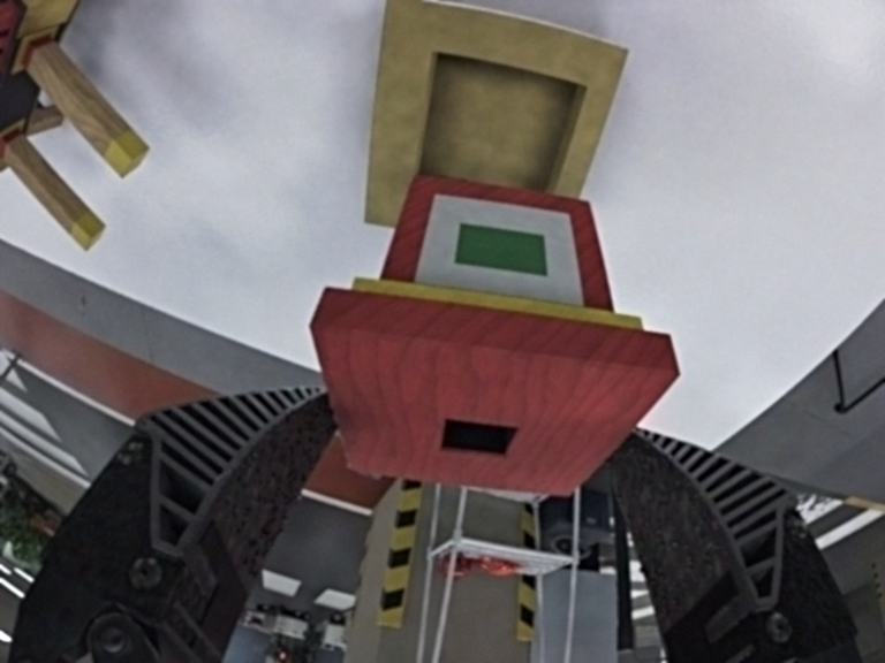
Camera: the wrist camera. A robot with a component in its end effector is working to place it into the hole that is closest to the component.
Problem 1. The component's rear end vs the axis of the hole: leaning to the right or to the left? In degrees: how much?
0 degrees
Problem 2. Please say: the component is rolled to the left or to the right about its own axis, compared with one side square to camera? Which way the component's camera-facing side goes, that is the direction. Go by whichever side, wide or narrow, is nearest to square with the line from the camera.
Right
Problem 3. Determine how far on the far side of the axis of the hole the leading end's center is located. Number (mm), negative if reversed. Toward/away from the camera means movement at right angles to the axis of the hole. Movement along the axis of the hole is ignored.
29
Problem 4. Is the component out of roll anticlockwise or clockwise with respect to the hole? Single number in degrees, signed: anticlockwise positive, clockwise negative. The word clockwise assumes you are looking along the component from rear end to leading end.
4
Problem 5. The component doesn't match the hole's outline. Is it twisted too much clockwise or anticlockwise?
anticlockwise
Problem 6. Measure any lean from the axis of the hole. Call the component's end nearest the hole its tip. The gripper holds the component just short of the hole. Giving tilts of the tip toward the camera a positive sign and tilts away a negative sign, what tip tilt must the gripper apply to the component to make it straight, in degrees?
-7°
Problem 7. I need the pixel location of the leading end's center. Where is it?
x=490, y=253
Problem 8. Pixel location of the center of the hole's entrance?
x=495, y=136
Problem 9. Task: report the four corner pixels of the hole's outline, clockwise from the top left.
x=432, y=50, x=588, y=86, x=546, y=215, x=411, y=186
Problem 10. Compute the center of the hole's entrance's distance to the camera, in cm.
16.7 cm
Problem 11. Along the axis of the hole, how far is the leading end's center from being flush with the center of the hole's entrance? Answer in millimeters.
36 mm
